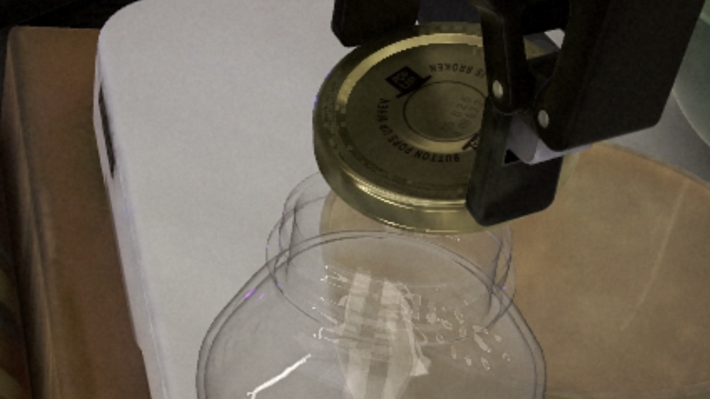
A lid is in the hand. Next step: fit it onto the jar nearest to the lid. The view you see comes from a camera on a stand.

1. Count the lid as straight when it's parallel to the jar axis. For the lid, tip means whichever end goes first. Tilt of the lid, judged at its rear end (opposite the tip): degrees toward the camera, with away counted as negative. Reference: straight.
15°

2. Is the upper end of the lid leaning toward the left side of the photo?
Yes

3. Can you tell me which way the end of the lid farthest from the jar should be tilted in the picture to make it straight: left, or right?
Right

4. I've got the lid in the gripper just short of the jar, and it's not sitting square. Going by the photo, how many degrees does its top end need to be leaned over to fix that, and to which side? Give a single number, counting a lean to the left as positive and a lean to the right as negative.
-8°

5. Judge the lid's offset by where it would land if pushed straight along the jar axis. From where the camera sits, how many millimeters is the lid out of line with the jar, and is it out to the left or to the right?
7.9 mm, to the right

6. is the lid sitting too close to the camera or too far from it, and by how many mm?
too far from the camera, 17.6 mm
